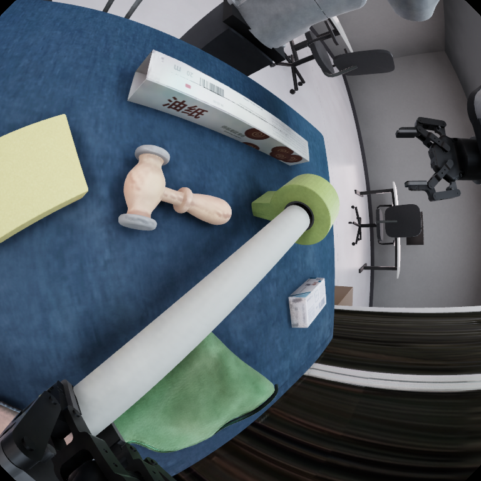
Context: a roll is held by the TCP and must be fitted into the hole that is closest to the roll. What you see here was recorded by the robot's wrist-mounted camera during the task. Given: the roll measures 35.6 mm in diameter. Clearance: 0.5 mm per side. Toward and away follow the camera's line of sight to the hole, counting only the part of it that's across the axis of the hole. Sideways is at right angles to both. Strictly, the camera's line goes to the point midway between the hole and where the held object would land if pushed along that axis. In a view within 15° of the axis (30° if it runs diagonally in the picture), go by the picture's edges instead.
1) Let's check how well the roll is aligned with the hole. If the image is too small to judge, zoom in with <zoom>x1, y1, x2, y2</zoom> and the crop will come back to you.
<zoom>230, 190, 330, 290</zoom>
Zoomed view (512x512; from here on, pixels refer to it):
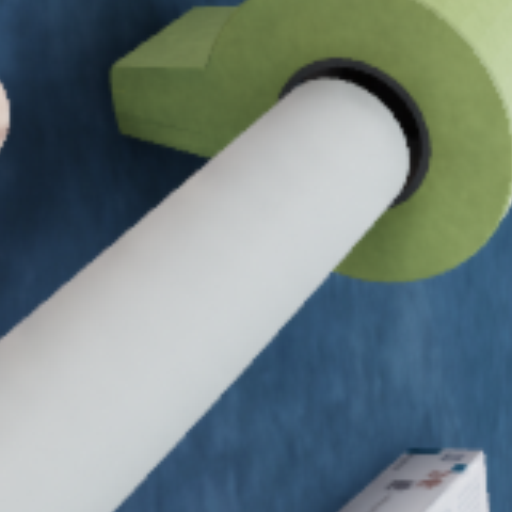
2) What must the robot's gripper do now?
Tilt the roll's tail end 3° towards the camera, pivoting on its leading end. Move the roll 0.9 mm towards the camera. Then push it straight in.
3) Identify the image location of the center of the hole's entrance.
(351, 136)
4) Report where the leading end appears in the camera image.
(341, 146)
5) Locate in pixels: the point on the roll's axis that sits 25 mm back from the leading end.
(292, 195)
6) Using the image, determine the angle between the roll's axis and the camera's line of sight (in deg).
38
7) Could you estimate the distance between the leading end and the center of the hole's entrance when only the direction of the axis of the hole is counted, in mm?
4.6
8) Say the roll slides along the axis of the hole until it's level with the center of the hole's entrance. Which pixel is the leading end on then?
(348, 138)
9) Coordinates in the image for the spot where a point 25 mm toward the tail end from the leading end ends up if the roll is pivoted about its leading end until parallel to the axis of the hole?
(297, 194)
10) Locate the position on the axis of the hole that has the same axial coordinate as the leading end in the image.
(343, 144)
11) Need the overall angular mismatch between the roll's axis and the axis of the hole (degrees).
3
